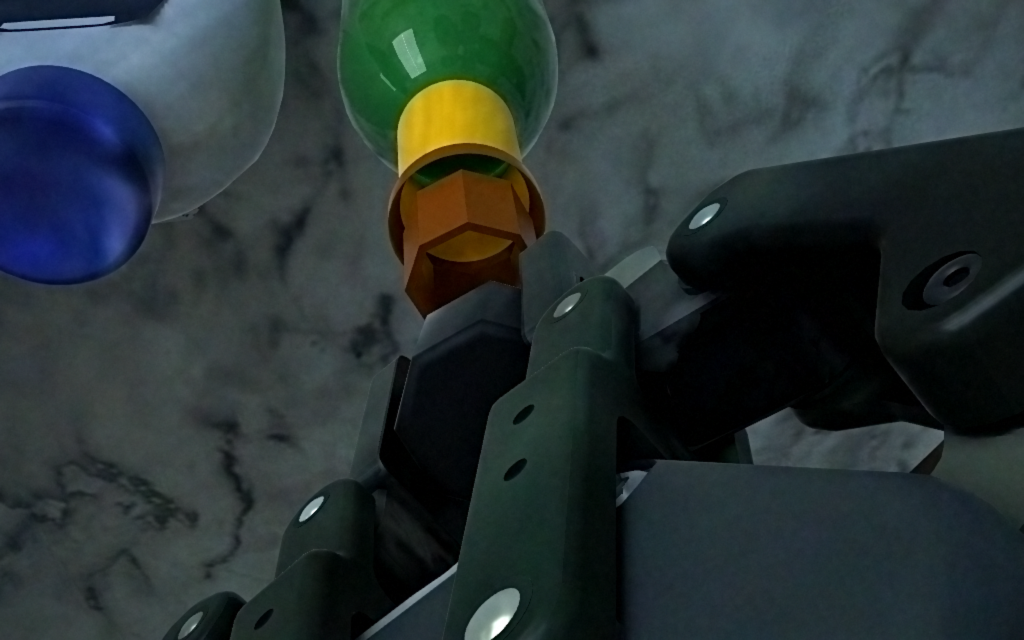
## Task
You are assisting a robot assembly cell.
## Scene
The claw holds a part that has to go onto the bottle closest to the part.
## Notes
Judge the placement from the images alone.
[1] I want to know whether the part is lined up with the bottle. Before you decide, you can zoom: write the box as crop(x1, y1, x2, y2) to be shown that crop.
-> crop(330, 170, 670, 510)
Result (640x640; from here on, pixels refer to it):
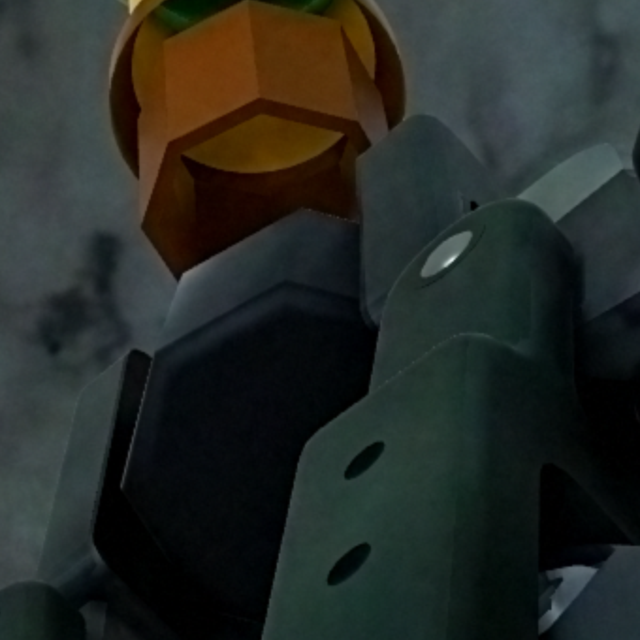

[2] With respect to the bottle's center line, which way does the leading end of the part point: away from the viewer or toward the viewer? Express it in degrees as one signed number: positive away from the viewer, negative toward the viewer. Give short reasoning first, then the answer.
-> If it were straight, the part would be seen about 36° from end-on
It's seen about 20° from end-on
Its back end leans 36 - 20 = 16° toward the viewer, so its leading end points away from the viewer
Answer: +16

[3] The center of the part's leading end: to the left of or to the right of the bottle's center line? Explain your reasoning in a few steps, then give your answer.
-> Leading end at [327, 368], bottle at [272, 212]
Gap along the axis ≈ 18.3 mm
Pushed straight on, it lands at [308, 242]
Its miss has a component of 32.5 px to the right
Scale that way ≈ 11.88 px/mm
Offset = 32.5 / 11.88 = 2.7 mm
Answer: right

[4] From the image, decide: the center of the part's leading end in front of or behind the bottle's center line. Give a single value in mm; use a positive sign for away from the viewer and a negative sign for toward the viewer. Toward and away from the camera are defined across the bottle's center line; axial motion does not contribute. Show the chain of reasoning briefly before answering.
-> Leading end at [327, 368], bottle at [272, 212]
Gap along the axis ≈ 18.3 mm
Pushed straight on, it lands at [308, 242]
Its miss has a component of 34.1 px away from the viewer
Scale that way ≈ 10.03 px/mm
Offset = 34.1 / 10.03 = 3.4 mm
Answer: +3.4

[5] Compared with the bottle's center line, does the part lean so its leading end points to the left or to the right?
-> right

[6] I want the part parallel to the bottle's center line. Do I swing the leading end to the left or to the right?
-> left
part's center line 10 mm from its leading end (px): [320, 415]
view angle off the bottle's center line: 32°
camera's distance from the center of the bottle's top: 18.4 cm
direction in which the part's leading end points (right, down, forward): [0.04, -0.30, 0.95]
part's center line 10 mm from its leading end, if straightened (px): [338, 447]
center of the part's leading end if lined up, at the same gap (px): [287, 337]
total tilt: 18°
